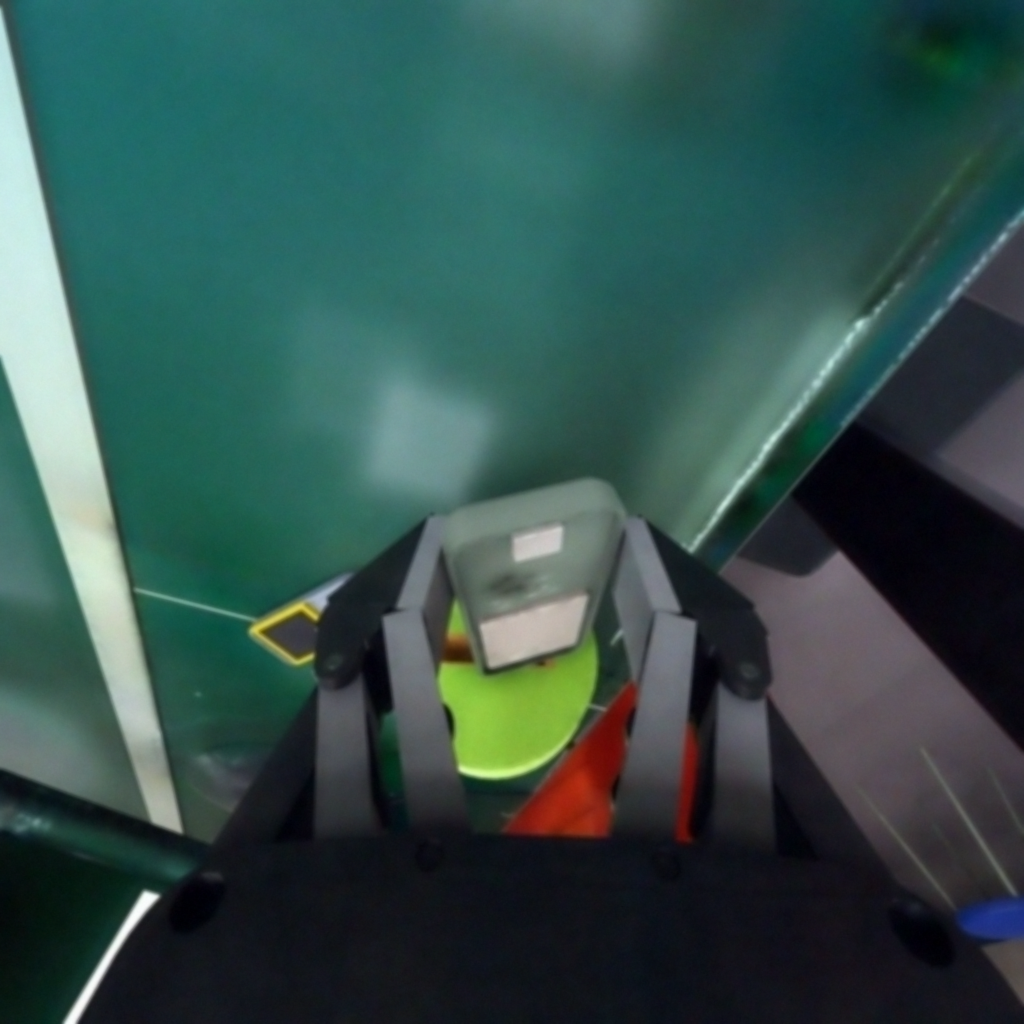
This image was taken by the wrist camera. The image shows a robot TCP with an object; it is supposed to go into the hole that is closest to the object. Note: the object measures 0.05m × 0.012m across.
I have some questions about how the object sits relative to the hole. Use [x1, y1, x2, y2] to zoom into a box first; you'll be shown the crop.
[310, 380, 670, 740]
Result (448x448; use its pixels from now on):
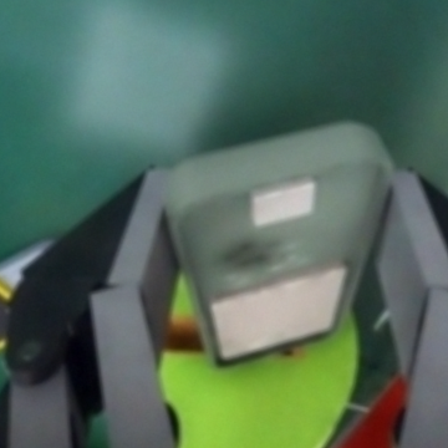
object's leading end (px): [273, 339]
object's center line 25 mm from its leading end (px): [273, 315]
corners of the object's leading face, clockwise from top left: [216, 340], [319, 311], [329, 339], [223, 370]
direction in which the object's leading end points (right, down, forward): [0.02, 0.60, 0.80]
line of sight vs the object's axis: 18°
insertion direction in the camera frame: [0.02, 0.59, 0.80]
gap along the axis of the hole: 5 mm
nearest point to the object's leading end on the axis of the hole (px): [226, 331]
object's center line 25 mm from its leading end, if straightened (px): [273, 315]
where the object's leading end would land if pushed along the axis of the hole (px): [272, 343]
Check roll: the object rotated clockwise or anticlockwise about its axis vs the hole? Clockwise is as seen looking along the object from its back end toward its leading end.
anticlockwise
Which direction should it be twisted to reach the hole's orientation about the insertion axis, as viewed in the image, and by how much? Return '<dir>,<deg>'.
clockwise,18
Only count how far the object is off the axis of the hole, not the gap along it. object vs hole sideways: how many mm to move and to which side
17 mm, left
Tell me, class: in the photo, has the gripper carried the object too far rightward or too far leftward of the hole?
It has carried it too far rightward.
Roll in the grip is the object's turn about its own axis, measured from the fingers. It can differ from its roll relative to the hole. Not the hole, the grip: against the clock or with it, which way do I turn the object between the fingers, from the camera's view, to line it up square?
with
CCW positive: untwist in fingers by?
-17°
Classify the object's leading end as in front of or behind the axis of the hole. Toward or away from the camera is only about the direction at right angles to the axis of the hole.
in front
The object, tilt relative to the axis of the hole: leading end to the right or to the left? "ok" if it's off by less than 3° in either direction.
ok
